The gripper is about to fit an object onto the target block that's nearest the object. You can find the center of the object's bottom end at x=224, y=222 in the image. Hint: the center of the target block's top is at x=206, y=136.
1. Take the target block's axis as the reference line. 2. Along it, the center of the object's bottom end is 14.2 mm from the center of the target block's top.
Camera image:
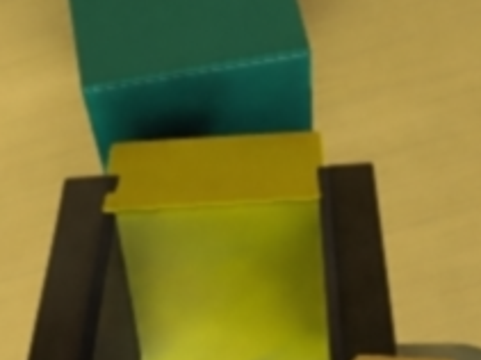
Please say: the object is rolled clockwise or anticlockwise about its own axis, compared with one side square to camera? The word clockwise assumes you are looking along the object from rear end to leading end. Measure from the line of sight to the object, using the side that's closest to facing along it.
Anticlockwise
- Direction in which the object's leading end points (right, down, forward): [-0.02, -0.61, 0.79]

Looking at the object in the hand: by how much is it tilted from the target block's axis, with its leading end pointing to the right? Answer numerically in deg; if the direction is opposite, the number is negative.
7

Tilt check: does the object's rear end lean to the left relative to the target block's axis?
Yes

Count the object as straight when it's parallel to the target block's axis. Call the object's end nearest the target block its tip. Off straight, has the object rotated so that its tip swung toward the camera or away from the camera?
Away from the camera

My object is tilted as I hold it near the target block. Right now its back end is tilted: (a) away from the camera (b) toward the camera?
b
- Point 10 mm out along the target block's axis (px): x=218, y=197
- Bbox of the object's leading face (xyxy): [110, 128, 327, 307]
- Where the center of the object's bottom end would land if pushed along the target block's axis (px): x=206, y=134
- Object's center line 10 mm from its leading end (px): x=223, y=270

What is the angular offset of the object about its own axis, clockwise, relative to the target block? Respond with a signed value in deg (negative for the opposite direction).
1

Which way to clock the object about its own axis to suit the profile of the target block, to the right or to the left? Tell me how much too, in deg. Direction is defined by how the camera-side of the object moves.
1° left
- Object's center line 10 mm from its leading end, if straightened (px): x=237, y=289
